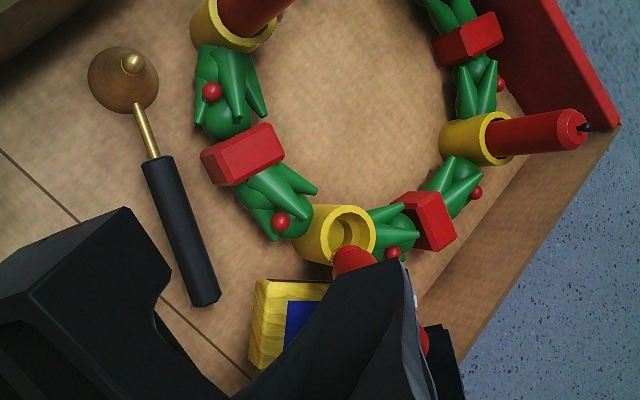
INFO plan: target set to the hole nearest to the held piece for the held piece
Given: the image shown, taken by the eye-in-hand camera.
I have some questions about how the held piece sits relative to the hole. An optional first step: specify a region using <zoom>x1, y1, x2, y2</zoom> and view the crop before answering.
<zoom>290, 170, 450, 330</zoom>
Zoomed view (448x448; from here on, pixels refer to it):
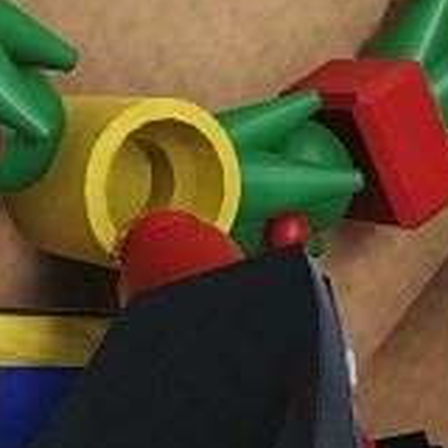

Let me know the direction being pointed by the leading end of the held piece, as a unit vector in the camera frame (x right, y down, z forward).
[-0.17, -0.29, 0.94]

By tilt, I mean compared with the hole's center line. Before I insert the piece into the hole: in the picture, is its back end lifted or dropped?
Dropped

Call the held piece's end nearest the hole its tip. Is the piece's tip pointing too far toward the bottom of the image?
No

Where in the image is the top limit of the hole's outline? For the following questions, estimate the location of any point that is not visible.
(177, 119)

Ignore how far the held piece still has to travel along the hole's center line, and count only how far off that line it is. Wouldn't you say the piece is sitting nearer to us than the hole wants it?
Yes

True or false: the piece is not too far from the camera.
True

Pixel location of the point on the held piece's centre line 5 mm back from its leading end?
(172, 264)

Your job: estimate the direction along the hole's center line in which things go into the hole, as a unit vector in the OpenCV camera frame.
[-0.46, 0.00, 0.89]

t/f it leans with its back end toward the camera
true

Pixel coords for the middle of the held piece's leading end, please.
(164, 248)

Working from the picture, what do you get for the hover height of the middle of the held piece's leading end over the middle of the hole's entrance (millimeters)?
5

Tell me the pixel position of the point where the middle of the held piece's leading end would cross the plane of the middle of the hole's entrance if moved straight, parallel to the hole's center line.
(145, 244)
